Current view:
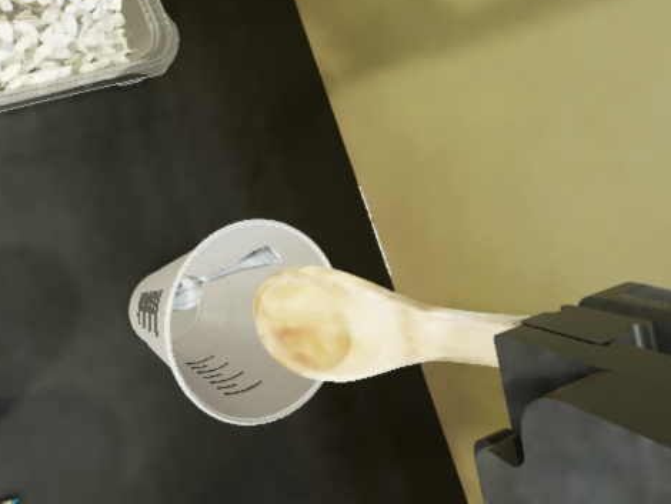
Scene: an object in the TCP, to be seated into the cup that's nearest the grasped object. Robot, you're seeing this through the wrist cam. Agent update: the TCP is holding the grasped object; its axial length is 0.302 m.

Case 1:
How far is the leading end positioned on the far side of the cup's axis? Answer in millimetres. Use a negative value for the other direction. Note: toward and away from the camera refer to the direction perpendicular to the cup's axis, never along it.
-7.6
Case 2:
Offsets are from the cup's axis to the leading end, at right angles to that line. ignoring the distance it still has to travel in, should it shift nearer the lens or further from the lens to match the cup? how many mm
further from the lens, 7.6 mm
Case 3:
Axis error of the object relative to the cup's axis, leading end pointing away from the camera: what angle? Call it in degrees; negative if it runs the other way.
-8
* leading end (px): (259, 318)
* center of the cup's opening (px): (263, 316)
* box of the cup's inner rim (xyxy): [170, 223, 340, 419]
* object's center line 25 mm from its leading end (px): (290, 322)
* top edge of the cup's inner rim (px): (276, 224)
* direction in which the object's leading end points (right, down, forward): [-0.63, 0.17, 0.76]
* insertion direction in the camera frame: [-0.52, 0.21, 0.83]
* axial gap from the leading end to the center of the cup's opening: 11.2 mm
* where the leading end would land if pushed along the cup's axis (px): (249, 317)
